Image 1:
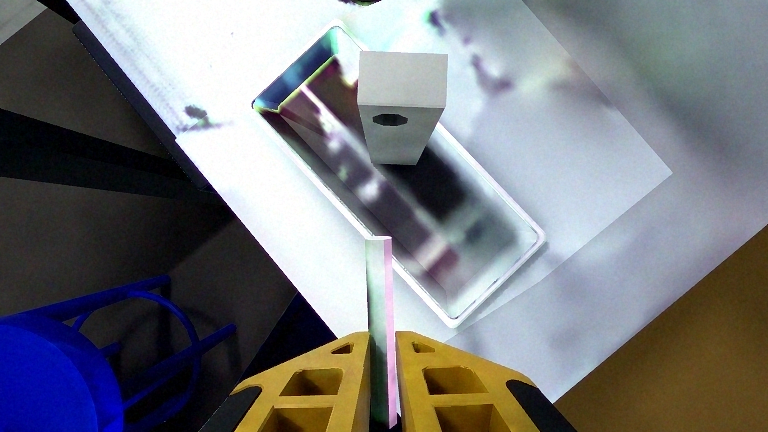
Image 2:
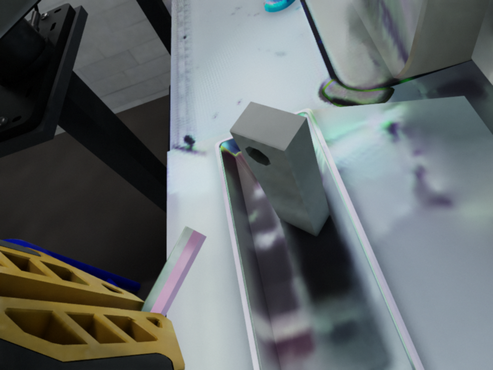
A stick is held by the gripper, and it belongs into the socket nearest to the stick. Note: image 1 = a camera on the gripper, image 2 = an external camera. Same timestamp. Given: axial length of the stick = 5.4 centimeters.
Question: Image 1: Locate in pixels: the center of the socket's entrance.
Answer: (390, 120)
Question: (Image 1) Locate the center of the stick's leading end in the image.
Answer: (378, 237)
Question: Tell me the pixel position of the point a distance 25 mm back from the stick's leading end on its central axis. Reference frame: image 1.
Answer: (381, 323)
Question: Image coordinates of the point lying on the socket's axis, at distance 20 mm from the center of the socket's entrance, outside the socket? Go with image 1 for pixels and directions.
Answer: (387, 188)
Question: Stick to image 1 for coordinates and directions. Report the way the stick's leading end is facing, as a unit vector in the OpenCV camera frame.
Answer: [-0.03, -1.00, -0.08]
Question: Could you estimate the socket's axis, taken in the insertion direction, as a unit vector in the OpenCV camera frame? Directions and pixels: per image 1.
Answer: [0.04, -1.00, 0.03]
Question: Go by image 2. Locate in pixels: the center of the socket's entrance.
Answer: (257, 156)
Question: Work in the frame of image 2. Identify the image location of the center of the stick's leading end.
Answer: (196, 231)
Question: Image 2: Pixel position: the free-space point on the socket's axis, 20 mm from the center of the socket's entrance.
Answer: (227, 201)
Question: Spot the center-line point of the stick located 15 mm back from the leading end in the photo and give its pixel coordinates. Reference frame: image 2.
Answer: (173, 273)
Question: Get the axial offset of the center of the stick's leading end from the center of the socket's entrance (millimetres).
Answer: 34.5
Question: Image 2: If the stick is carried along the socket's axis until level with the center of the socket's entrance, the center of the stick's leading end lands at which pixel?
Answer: (251, 150)
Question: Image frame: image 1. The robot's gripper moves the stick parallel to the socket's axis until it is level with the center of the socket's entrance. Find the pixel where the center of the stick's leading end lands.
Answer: (383, 117)
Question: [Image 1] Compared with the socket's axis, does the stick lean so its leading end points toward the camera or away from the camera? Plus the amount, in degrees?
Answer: 6 degrees toward
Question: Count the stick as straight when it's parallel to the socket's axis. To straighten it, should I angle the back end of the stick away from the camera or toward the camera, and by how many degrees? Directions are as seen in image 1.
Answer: Toward the camera, 6 degrees
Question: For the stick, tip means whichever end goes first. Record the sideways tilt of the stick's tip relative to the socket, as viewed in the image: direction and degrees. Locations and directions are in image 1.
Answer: Left, 4°
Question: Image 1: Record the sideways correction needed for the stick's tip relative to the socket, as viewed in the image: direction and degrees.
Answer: Right, 4°
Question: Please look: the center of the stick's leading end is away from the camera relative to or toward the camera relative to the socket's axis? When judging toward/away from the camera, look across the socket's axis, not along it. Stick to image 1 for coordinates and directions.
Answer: toward
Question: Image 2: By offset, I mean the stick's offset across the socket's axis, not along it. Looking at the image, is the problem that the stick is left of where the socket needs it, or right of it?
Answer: It's left of it.
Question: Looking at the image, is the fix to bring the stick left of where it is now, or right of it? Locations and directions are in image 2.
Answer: The fix is to bring it right.
